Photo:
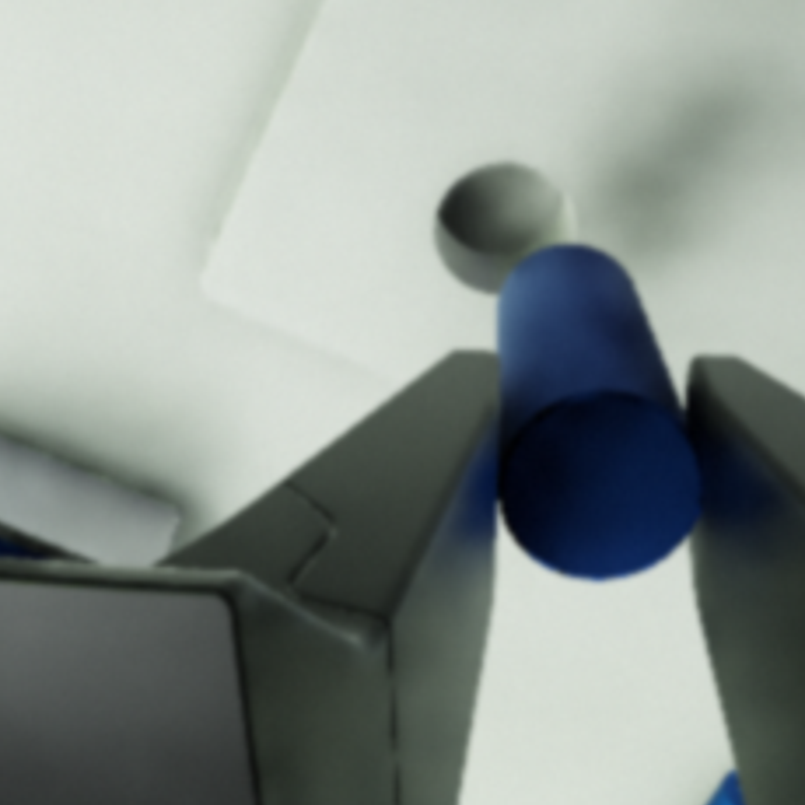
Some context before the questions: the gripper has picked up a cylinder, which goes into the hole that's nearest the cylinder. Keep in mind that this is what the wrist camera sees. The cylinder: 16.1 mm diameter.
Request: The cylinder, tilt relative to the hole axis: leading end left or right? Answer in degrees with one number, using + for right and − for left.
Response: 1
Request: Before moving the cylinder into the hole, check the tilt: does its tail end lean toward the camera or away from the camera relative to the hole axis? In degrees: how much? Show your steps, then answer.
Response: Leading end at (568, 312)
30 mm back along its center line: (585, 405)
If it were straight, that would be at (602, 442)
The difference has a component of 38.8 px toward the camera
At about 9.59 px/mm, that's 38.8 / 9.59 = 4.0 mm
Its tail end leans asin(4.0 / 30) = 8° that way, so its leading end points away from the camera
=> toward, 8 deg
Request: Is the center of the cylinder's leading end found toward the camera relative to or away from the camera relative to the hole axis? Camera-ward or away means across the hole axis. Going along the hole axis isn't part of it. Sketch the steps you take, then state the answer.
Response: Leading end at (568, 312), hole at (505, 230)
Gap along the axis ≈ 13.7 mm
Pushed straight in, it lands at (556, 267)
Its miss has a component of 47.7 px away from the camera
Scale that way ≈ 7.72 px/mm
Offset = 47.7 / 7.72 = 6.2 mm
=> away
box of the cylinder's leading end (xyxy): [496, 242, 639, 380]
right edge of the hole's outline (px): (574, 215)
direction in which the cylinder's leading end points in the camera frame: [-0.05, -0.27, 0.96]
